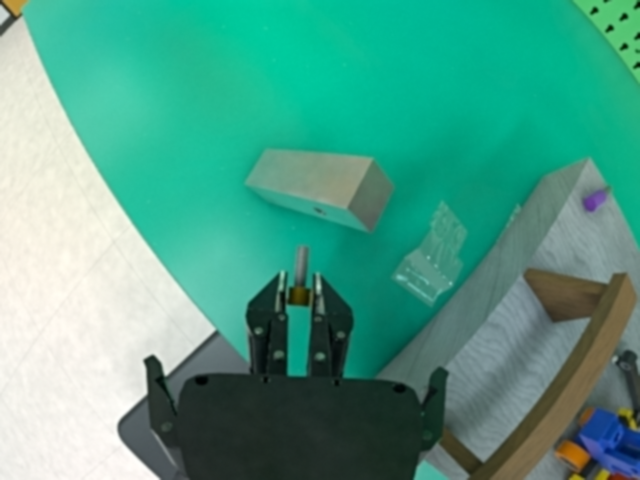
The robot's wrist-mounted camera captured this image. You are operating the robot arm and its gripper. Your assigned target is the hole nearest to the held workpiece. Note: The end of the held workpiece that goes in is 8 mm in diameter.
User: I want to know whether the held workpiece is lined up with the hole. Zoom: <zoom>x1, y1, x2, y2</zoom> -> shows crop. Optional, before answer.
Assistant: <zoom>250, 200, 360, 310</zoom>
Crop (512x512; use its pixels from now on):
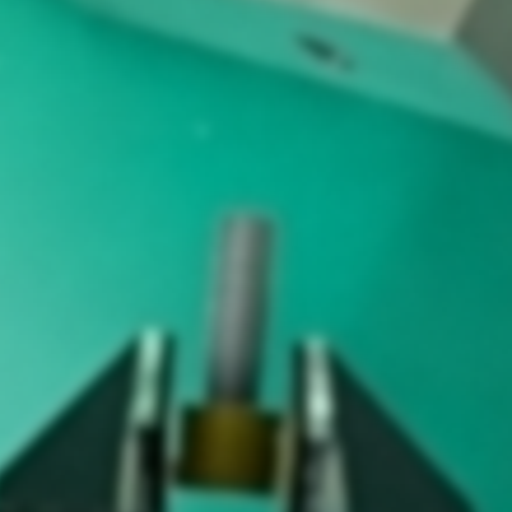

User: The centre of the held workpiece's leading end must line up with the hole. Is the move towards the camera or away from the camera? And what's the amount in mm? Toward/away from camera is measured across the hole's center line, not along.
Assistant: Unclear from this view: somewhere between 1.0 mm away and 15.0 mm away. A closer look or another angle would help.

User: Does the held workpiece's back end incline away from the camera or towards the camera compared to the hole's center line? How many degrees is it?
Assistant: towards, 6°

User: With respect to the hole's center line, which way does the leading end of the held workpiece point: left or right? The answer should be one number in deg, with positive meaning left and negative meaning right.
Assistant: 23

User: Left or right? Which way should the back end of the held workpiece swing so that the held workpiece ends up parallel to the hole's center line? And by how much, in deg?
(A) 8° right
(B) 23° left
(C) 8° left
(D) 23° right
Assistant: B

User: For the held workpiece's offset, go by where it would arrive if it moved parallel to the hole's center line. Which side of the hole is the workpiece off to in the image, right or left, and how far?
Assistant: Right, 1.9 mm

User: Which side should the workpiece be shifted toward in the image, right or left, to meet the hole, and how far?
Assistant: Left, 1.9 mm

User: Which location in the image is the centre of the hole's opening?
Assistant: (324, 52)

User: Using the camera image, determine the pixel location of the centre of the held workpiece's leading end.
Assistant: (249, 217)

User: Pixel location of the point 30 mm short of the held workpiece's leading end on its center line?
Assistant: (228, 432)

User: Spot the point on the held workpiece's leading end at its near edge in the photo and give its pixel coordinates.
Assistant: (250, 212)

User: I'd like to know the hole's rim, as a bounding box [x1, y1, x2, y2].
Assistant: [292, 33, 356, 70]

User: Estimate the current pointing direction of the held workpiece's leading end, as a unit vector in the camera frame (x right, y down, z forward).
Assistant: [0.08, -0.98, 0.21]

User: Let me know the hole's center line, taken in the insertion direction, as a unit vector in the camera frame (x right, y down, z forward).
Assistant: [0.47, -0.87, 0.14]

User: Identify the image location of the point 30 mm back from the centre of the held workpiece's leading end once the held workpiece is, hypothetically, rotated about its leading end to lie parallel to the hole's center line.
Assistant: (146, 407)

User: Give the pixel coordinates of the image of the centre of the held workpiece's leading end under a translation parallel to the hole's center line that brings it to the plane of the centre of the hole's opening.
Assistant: (339, 51)
